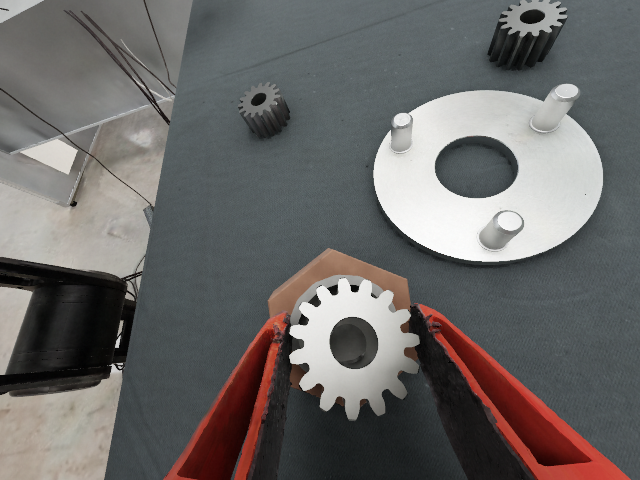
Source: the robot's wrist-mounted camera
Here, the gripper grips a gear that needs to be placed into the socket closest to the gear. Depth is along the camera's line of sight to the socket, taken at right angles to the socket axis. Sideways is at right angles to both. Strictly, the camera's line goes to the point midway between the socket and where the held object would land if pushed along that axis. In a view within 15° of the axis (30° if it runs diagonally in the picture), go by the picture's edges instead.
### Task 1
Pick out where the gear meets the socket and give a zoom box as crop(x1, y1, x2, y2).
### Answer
crop(240, 220, 470, 450)
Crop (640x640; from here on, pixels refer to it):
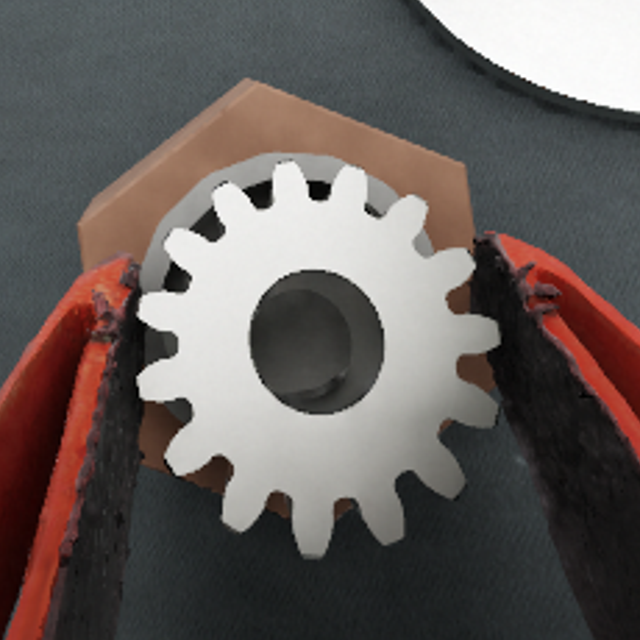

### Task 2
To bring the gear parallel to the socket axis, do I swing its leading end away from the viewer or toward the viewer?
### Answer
toward

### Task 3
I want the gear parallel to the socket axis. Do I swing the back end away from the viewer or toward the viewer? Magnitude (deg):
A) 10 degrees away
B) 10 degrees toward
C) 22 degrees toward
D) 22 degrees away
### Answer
D
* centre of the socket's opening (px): (290, 307)
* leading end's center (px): (300, 342)
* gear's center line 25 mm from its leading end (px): (316, 339)
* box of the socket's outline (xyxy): [162, 178, 418, 436]
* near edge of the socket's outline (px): (239, 188)
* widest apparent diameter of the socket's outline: 261 px
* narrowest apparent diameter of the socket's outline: 253 px
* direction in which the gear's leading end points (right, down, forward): [0.03, 0.38, 0.92]
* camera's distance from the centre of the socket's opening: 12.6 cm
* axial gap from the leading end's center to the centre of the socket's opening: 13.0 mm
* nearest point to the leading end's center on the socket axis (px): (303, 338)
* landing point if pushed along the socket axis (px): (287, 311)
